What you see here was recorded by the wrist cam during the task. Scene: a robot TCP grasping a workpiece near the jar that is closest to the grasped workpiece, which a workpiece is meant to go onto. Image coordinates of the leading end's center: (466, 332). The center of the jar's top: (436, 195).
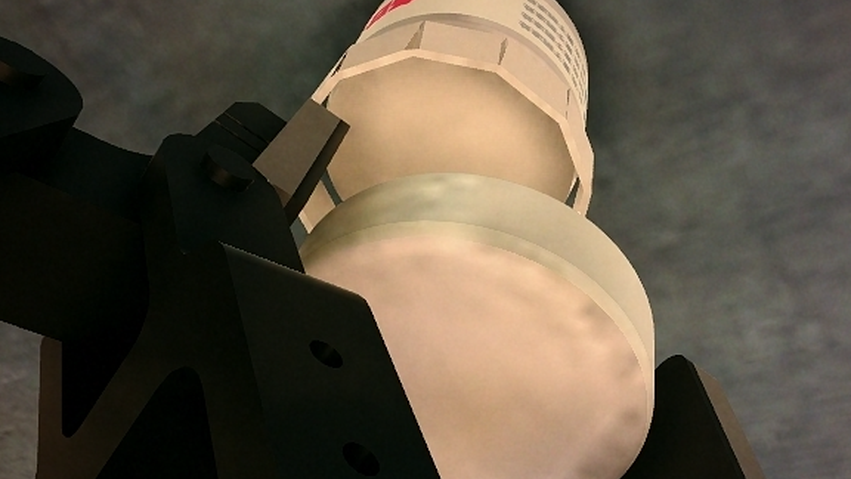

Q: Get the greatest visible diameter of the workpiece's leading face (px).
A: 370

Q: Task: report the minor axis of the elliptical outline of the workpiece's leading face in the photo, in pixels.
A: 282

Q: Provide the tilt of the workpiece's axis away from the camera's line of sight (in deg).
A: 41

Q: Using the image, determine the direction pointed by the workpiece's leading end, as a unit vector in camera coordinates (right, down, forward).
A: [0.17, -0.56, 0.81]

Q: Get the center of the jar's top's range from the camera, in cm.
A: 14.8 cm

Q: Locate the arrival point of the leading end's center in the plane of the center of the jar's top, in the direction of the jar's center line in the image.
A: (489, 224)

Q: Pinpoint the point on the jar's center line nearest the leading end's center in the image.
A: (403, 299)

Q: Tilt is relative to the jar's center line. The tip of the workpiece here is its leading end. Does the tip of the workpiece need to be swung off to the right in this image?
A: No.

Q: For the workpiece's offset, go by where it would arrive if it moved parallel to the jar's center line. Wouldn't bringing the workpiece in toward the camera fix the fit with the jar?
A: Yes

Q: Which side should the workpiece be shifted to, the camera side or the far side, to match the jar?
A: The camera side, 3 mm.

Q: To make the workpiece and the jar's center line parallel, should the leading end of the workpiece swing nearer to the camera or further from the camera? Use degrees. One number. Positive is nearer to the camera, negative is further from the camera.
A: 1
